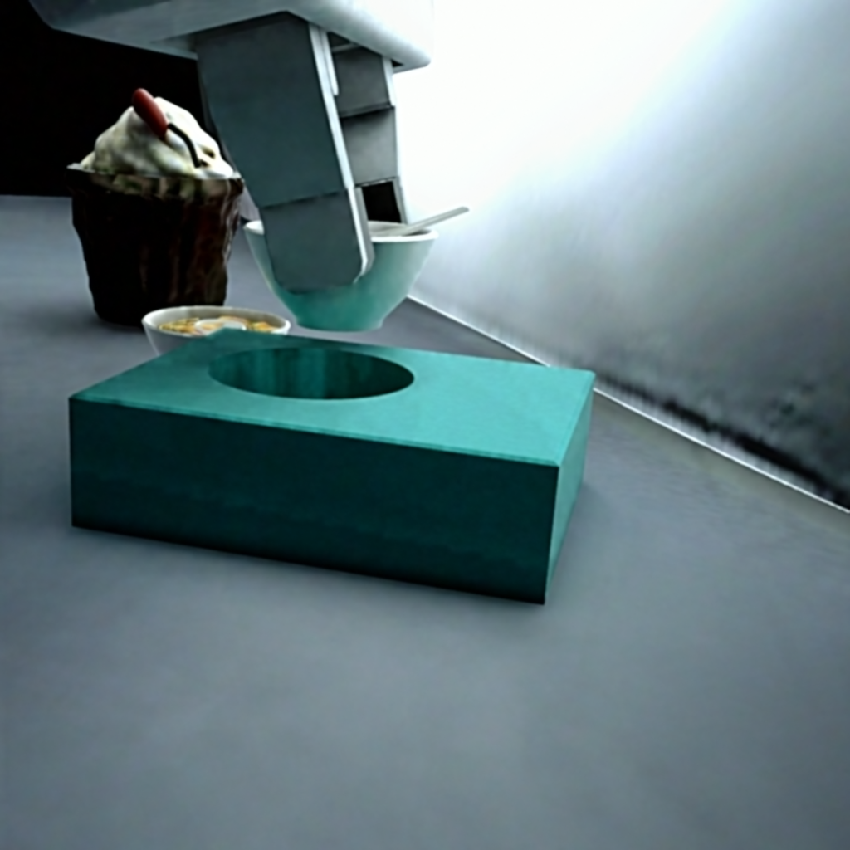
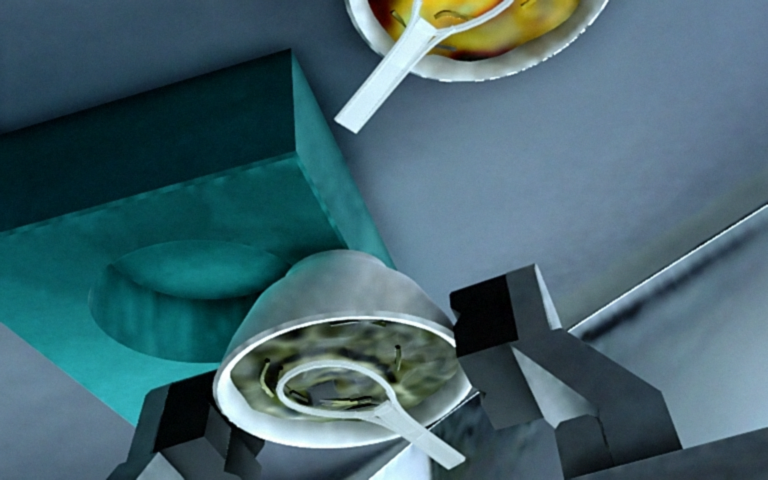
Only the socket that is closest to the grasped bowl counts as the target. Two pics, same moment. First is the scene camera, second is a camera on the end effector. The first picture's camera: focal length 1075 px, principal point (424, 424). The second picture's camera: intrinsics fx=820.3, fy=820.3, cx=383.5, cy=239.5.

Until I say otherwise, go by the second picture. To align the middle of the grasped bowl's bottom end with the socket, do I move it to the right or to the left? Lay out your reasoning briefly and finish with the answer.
Leading end at (337, 283), socket at (204, 307)
Gap along the axis ≈ 4.5 mm
Pushed straight in, it lands at (335, 263)
Its miss has a component of 132.2 px to the right
Scale that way ≈ 5.37 px/mm
Offset = 132.2 / 5.37 = 24.6 mm
Answer: left

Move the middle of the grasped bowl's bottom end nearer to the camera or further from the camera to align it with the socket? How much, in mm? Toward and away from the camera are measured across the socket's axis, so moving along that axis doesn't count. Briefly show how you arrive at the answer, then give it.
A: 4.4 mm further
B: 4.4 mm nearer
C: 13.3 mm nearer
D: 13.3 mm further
The second picture: leading end at (337, 283), socket at (204, 307)
The first picture: leading end at (338, 324), socket at (311, 371)
Let g be the gap along the axis, d the offset away from the second picture's camera, and s the offset to the right in the second picture
s ≈ 24.6 mm
In the second picture it looks -4.9 mm out along the axis: 0.83 g + 0.55 d - 0.05 s = -4.9
In the first picture it looks 11.1 mm out along the axis: 0.97 g - 0.16 d + 0.19 s = 11.1
Solving: g = 4.4 mm, d = -13.3 mm
Answer: D

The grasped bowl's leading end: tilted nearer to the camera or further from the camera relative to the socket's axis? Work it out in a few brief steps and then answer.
Leading end at (337, 283)
20 mm back along its center line: (345, 380)
If it were straight, that would be at (345, 382)
The difference has a component of 2.0 px nearer to the camera
At about 2.96 px/mm, that's 2.0 / 2.96 = 0.7 mm
Its tail end leans asin(0.7 / 20) = 2° that way, so its leading end points further from the camera
Answer: further
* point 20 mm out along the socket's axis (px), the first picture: (315, 274)
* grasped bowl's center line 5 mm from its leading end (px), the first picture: (339, 302)
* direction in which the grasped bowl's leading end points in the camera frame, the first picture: [-0.04, 0.96, 0.27]
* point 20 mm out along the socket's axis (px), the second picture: (200, 401)
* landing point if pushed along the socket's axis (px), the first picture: (338, 343)

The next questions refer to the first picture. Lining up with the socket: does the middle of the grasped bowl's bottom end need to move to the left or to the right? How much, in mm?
left, 5.4 mm

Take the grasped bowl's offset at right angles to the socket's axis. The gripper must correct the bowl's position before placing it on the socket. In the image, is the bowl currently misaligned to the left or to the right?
To the right
